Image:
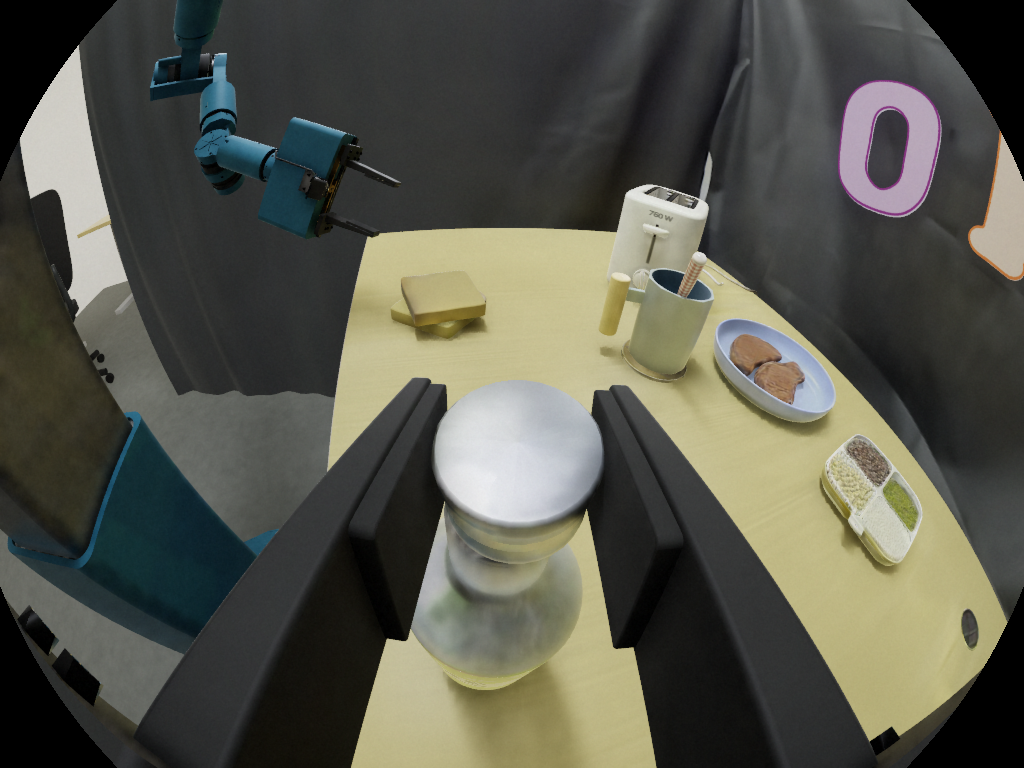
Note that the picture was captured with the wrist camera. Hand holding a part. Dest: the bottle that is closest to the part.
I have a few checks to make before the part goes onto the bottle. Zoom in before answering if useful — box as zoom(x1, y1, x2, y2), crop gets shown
zoom(350, 380, 620, 650)
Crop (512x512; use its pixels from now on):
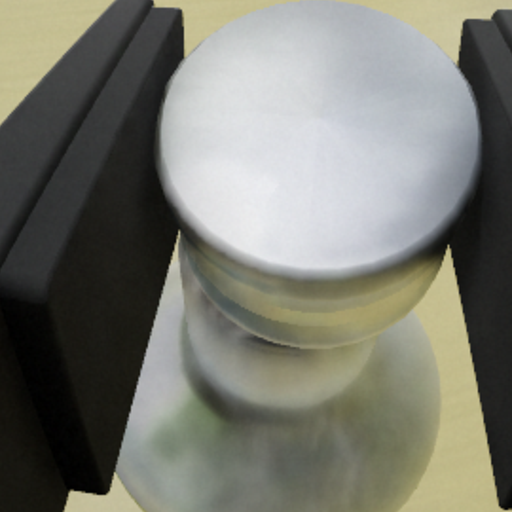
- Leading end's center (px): (314, 225)
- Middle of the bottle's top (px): (292, 247)
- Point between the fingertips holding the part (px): (319, 108)
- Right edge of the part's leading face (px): (444, 240)
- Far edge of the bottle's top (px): (308, 158)
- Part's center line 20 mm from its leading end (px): (319, 132)
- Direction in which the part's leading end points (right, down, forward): [-0.01, 0.66, 0.75]
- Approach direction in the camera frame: [-0.09, 0.75, 0.66]
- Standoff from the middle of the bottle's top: 6.6 mm
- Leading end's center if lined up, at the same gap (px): (296, 218)
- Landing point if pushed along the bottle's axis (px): (309, 254)

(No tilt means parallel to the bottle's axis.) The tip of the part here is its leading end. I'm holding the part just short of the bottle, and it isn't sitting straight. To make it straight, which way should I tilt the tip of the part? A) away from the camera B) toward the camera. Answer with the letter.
B

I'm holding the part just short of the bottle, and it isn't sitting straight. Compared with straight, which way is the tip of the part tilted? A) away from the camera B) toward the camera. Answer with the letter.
A

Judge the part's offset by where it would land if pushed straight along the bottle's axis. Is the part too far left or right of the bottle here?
right

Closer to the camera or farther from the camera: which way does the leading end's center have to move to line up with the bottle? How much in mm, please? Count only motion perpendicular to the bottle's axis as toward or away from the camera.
Farther, 0.5 mm

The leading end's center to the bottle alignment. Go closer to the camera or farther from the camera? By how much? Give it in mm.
Farther, 0.5 mm

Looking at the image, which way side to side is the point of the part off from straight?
Right

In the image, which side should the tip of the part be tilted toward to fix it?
Left
